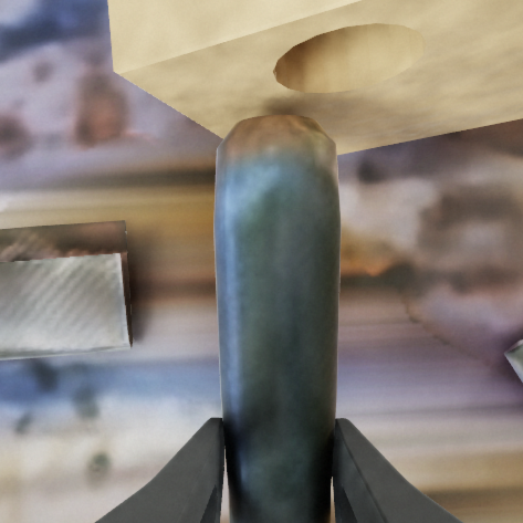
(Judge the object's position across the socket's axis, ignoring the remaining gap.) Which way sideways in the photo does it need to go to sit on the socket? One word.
right

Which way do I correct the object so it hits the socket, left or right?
right

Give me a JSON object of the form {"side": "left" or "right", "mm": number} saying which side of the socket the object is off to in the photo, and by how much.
{"side": "left", "mm": 15.9}

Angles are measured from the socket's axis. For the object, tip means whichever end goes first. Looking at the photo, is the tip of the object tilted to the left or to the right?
To the right.

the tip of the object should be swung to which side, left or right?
left

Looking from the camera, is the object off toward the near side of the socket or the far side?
Far side

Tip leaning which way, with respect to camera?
Toward the camera.
